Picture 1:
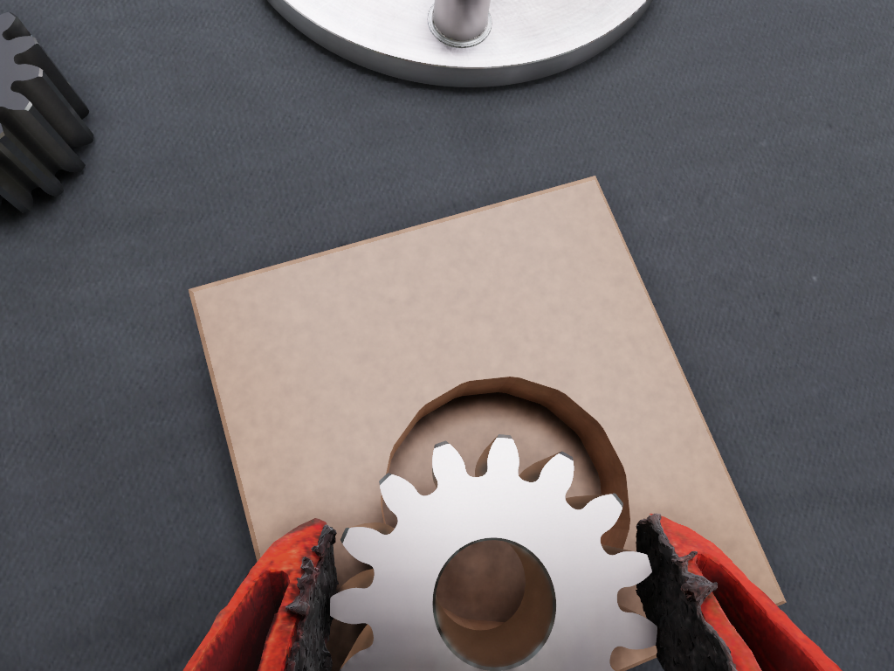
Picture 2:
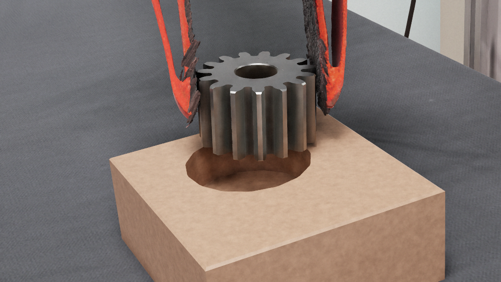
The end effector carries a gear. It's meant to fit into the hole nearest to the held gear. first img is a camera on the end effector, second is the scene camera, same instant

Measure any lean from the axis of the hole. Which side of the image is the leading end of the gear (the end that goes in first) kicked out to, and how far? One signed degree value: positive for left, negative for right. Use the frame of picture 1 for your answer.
-3°

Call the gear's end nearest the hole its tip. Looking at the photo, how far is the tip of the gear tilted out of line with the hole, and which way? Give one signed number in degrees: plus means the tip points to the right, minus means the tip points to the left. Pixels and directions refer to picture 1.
3°

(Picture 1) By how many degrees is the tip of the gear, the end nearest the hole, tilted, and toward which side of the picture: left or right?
3° to the right

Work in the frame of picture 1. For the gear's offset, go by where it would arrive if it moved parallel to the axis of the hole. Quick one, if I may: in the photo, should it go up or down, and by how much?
Up, 13.0 mm

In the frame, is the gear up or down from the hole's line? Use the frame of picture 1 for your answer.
It's down from the line in the frame.

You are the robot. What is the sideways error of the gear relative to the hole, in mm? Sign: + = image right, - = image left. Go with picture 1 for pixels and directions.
-5.5 mm

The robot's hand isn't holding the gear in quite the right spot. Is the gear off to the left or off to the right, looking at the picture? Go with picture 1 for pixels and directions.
It's off to the left.
